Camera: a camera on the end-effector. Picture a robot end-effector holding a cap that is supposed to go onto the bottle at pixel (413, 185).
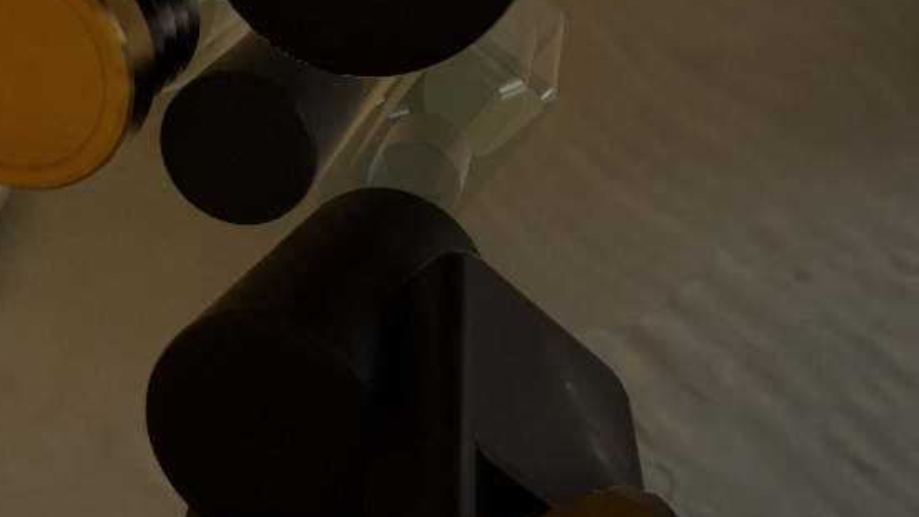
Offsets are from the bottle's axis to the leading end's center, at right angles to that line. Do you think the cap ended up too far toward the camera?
Yes

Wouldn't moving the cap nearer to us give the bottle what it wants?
No

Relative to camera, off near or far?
Near

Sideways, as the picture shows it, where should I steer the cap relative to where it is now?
Further left

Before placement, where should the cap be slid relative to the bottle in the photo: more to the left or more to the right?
It should be slid more to the left.

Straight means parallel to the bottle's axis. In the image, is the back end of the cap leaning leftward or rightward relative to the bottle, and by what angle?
Leftward, 8.3°
